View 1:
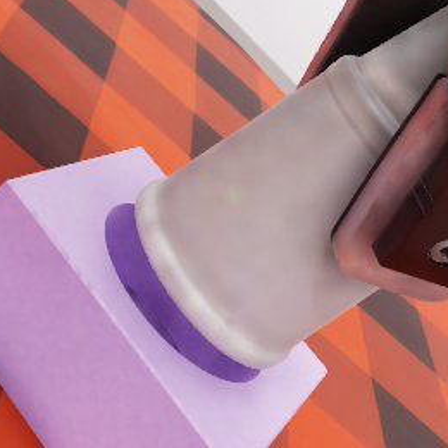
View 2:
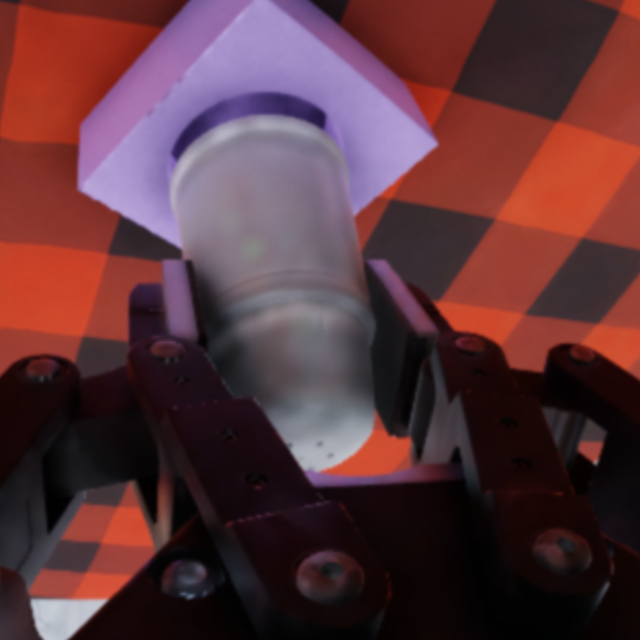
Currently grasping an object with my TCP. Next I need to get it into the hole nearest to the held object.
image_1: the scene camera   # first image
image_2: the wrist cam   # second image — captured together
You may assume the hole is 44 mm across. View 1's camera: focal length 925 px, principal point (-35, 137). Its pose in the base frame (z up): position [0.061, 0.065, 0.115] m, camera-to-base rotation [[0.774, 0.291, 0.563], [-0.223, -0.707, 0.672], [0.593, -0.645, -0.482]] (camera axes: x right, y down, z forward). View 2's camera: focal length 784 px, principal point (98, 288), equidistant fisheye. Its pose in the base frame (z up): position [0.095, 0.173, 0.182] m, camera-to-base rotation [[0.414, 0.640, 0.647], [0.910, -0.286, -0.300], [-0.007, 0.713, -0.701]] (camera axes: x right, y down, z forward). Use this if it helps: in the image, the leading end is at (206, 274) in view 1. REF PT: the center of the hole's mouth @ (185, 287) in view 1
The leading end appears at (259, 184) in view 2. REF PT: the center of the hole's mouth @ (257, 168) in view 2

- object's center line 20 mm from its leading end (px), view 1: (286, 220)
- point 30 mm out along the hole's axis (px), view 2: (277, 252)
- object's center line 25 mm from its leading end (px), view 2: (272, 261)
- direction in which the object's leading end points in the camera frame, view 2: [0.02, -0.76, 0.64]
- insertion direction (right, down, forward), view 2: [0.01, -0.71, 0.70]
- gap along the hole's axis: 5.6 mm
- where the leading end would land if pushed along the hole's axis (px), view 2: (255, 170)
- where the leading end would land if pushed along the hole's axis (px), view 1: (186, 290)
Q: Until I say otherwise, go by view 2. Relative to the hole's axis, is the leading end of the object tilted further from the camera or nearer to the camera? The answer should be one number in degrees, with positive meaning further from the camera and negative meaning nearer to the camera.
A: -4
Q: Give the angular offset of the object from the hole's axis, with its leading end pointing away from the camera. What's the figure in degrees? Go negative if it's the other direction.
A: -4
